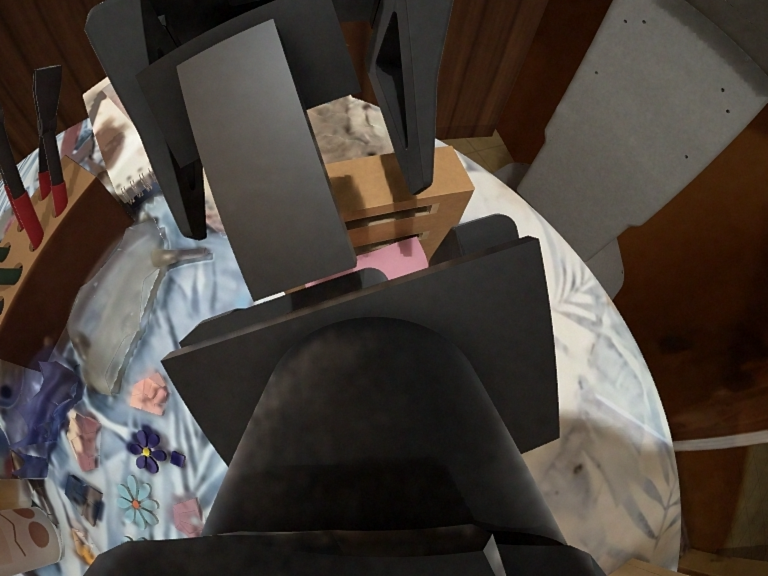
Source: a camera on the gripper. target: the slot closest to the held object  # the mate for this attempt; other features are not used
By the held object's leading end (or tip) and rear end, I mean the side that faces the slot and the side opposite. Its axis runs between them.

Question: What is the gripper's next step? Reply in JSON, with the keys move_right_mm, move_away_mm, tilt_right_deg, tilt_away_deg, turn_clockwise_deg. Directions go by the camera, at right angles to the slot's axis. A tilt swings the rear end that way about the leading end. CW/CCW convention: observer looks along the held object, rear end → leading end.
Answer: {"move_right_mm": 1.7, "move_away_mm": -1.7, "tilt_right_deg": 0, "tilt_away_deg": 0, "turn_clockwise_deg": 14}
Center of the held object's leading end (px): [359, 255]
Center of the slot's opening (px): [360, 249]
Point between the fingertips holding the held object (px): [371, 297]
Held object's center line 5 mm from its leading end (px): [361, 263]
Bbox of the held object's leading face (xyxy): [302, 235, 416, 276]
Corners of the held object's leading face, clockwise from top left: [302, 274], [416, 235], [416, 238], [305, 276]
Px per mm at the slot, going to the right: 1.8
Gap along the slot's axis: 3.0 mm
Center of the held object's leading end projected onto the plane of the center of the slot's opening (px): [357, 251]
